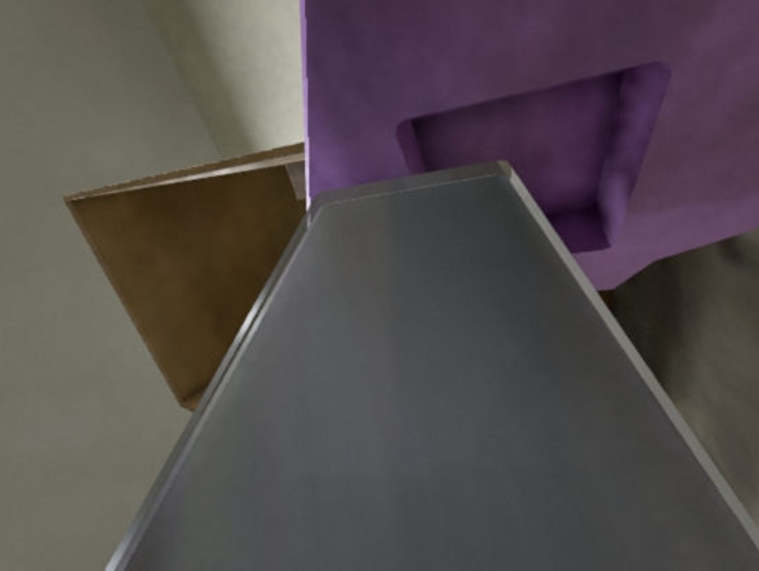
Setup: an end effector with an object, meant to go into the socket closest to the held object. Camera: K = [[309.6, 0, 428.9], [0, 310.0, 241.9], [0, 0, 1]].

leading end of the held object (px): x=427, y=226
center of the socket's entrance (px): x=523, y=197
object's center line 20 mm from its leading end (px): x=435, y=340
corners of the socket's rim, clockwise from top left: x=390, y=122, x=677, y=56, x=613, y=248, x=445, y=269
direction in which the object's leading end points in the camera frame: [-0.06, -0.90, 0.43]
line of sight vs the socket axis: 45 degrees
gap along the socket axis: 6.8 mm
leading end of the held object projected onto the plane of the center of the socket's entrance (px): x=428, y=200
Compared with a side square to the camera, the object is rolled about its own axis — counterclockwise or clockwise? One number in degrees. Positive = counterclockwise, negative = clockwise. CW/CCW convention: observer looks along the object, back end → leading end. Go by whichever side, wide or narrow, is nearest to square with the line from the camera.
9
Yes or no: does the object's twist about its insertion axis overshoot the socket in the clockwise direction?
Yes
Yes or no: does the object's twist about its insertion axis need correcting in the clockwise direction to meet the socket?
No
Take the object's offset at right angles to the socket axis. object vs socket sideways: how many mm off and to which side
18.2 mm, left
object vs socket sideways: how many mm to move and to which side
18.2 mm, right
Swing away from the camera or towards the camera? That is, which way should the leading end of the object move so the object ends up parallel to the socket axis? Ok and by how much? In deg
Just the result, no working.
15 degrees away
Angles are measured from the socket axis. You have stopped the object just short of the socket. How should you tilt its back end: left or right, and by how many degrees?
Left, 2°
